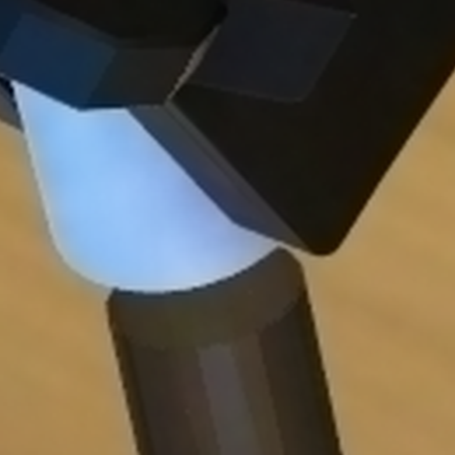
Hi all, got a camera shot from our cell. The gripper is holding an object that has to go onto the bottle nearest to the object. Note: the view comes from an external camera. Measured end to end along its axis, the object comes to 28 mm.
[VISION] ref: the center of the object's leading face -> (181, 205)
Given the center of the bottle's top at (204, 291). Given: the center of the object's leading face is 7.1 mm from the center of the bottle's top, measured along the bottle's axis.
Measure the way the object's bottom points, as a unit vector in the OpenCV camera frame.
[0.20, 0.77, 0.60]
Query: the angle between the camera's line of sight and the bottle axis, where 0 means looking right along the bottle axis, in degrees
57°
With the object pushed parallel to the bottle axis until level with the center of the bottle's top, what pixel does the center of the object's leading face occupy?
(201, 295)
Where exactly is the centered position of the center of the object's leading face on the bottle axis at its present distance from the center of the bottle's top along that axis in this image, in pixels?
(185, 201)
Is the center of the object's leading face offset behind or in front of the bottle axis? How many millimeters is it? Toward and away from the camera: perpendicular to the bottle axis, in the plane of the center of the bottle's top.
in front, 0.4 mm
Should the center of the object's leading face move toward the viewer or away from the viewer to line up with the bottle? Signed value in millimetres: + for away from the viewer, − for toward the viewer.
0.4
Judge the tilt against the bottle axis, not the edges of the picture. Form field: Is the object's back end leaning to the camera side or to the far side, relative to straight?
The back end leans 7° to the camera side.
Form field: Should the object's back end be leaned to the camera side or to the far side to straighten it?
The back end should be leaned 7° to the far side.
